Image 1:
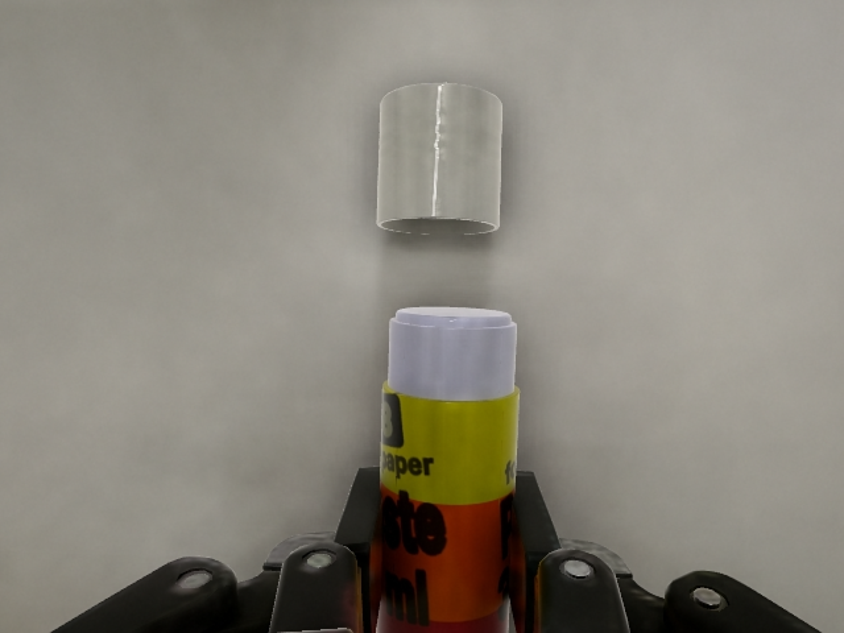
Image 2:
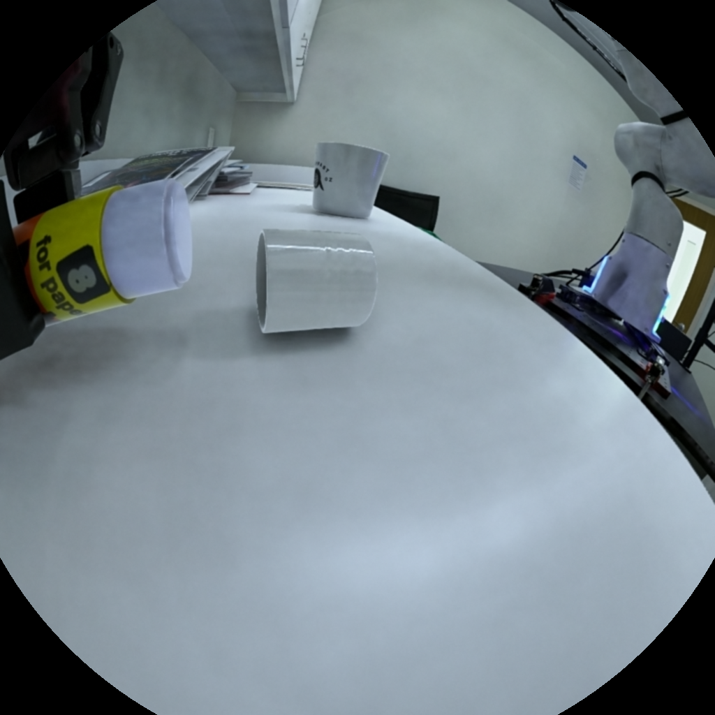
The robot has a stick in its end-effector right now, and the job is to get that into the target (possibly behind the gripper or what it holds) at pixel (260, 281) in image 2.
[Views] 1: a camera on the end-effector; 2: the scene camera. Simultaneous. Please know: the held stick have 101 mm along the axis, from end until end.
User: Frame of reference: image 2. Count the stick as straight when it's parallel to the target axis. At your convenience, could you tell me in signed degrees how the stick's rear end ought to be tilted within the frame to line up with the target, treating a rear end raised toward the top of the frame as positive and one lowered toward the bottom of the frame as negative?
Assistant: +5°

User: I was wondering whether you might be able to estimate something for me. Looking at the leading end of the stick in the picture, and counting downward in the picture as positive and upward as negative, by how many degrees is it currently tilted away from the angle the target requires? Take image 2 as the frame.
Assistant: -5°

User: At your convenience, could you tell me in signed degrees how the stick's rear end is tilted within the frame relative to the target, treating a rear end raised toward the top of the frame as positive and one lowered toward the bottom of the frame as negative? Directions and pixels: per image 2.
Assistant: -5°

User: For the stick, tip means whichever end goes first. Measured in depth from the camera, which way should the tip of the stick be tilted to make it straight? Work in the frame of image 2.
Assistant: Away from the camera

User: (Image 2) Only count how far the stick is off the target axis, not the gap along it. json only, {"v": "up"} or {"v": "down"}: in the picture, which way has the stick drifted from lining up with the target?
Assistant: {"v": "up"}

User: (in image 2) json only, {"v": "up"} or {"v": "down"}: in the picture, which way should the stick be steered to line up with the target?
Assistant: {"v": "down"}

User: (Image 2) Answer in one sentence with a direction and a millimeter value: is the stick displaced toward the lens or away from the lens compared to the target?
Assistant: It is displaced 8.2 mm toward the lens.
